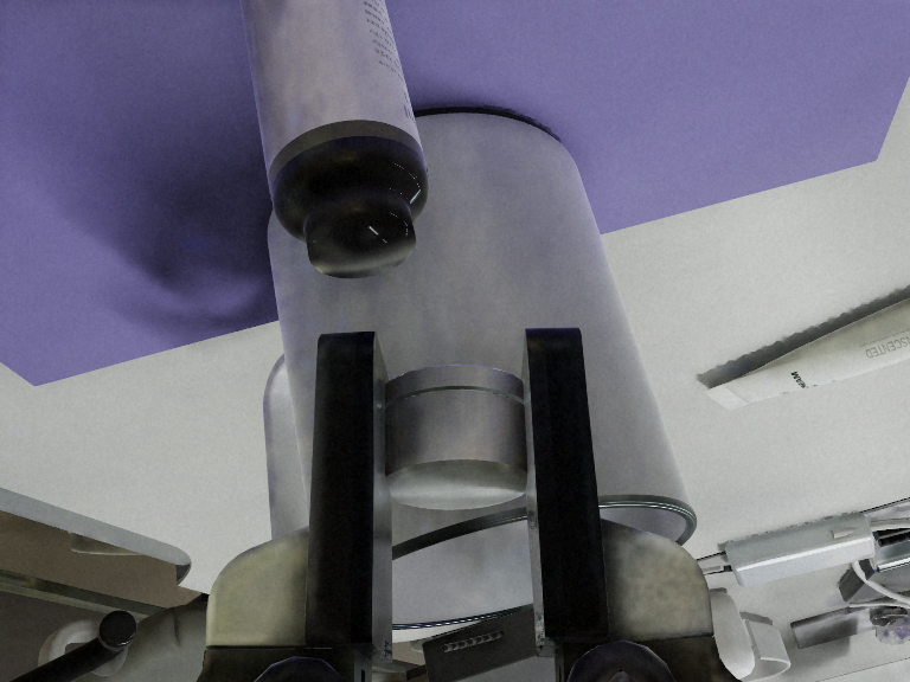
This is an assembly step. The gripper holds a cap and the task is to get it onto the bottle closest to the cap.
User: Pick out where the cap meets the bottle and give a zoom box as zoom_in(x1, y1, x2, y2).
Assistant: zoom_in(220, 120, 660, 560)
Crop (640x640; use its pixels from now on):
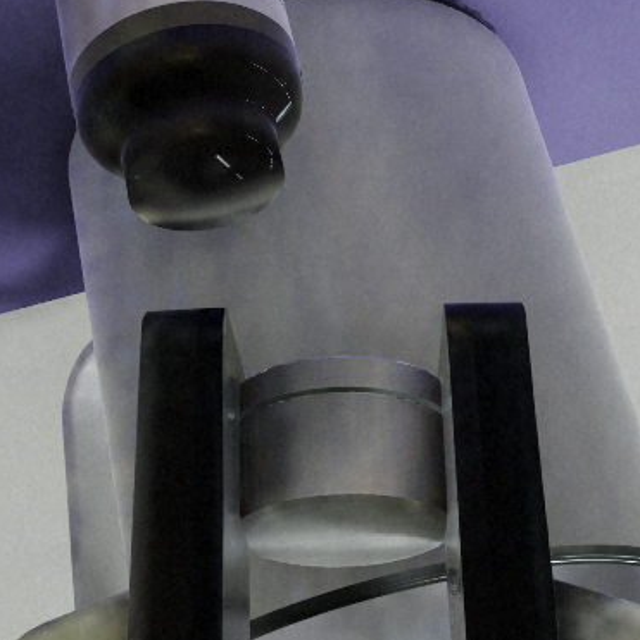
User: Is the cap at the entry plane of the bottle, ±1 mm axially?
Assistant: No
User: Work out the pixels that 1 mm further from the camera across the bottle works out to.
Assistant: 5.5
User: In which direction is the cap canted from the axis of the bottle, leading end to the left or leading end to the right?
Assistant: Right
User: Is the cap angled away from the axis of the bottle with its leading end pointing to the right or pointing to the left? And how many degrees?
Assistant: Right, 10 degrees
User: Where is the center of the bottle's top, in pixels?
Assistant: (207, 187)
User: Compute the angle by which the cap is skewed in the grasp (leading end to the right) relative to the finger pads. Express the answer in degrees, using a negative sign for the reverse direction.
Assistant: 0
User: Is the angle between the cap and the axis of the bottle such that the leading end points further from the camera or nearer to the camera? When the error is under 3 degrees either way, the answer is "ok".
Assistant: ok
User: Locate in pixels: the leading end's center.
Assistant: (339, 402)
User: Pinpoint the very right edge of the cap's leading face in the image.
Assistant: (451, 396)
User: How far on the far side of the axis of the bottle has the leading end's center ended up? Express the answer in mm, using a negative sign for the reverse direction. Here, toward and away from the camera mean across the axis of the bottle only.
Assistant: 5
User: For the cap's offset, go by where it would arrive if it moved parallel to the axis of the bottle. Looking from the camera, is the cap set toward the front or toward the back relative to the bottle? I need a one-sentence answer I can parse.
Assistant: It is set toward the back.
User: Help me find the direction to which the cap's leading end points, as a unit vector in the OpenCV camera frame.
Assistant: [-0.03, -0.89, 0.46]
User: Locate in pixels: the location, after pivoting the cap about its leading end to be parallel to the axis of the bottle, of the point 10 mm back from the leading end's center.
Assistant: (361, 497)
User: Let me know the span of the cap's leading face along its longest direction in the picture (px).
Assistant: 223 px
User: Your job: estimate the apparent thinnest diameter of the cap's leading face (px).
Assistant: 90 px
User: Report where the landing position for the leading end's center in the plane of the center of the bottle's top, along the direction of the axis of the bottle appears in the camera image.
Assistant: (291, 197)
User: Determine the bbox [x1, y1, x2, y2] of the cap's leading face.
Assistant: [227, 353, 450, 444]
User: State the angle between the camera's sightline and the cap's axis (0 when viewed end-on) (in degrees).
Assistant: 66 degrees
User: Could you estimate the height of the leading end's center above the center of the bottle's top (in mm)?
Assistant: 24 mm
